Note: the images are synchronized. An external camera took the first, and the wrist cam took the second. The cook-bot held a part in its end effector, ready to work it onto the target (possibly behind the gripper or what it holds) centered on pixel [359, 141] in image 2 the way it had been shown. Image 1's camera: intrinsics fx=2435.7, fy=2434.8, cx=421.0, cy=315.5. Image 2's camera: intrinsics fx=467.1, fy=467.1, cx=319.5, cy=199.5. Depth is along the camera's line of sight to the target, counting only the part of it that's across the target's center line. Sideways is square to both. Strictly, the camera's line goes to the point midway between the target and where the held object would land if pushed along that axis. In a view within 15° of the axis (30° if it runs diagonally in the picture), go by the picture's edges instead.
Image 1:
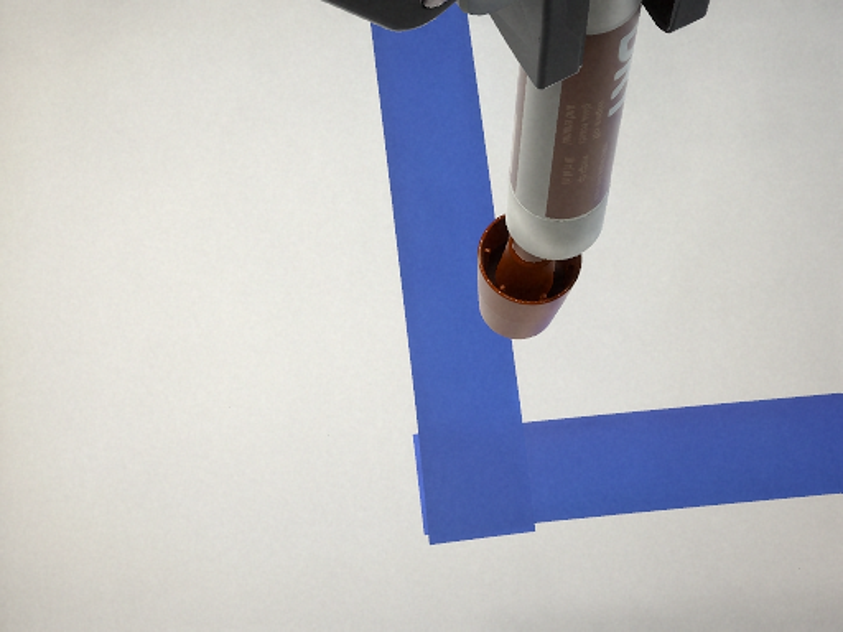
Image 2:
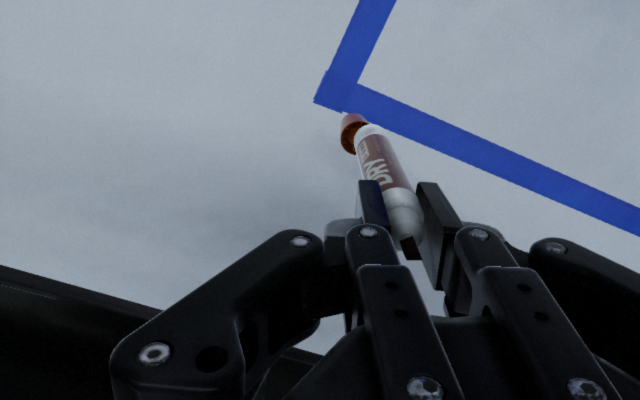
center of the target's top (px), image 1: [533, 244]
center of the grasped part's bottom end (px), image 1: [554, 215]
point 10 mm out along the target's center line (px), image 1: [539, 221]
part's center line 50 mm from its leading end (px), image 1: [572, 83]
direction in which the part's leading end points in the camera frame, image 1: [-0.01, 0.39, 0.92]
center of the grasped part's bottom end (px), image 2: [370, 140]
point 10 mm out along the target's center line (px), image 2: [362, 148]
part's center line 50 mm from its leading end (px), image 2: [383, 177]
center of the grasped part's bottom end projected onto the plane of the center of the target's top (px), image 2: [369, 138]
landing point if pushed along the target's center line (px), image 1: [552, 223]
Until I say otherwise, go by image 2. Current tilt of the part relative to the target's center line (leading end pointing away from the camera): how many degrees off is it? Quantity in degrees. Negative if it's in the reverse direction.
3
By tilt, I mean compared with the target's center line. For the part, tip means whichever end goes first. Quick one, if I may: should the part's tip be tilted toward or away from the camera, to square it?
Toward
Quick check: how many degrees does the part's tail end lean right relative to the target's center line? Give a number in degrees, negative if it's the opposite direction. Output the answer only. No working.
-1
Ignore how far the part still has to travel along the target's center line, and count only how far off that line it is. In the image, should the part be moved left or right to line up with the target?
Left
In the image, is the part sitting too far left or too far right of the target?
Right
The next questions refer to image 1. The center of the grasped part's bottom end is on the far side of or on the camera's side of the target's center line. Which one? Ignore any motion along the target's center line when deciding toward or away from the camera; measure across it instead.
far side
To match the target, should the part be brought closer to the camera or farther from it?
Closer
